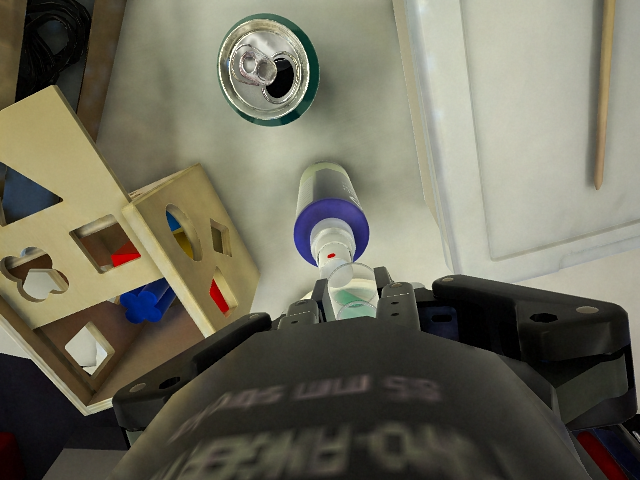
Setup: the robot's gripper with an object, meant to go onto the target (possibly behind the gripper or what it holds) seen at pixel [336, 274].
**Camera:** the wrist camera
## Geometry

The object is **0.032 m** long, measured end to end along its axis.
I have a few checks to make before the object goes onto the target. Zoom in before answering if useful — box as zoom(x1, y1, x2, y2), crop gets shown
zoom(300, 230, 420, 350)
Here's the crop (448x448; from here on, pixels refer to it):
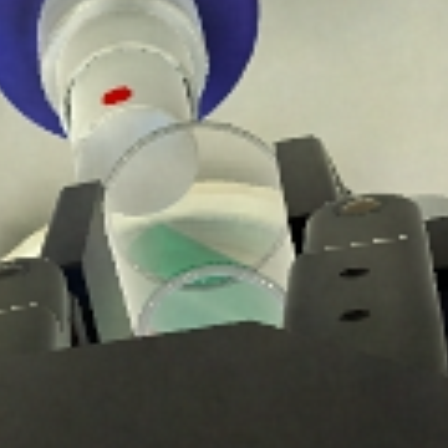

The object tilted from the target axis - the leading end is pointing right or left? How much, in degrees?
1° right

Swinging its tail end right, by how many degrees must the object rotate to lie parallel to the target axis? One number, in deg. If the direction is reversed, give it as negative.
1

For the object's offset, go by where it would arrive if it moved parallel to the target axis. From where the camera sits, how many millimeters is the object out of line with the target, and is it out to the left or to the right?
7.3 mm, to the right

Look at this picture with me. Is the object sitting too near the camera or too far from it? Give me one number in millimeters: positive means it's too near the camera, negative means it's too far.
-4.1 mm

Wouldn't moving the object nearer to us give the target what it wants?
Yes
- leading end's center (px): [197, 205]
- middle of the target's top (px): [137, 164]
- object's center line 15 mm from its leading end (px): [206, 263]
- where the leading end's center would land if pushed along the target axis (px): [192, 181]
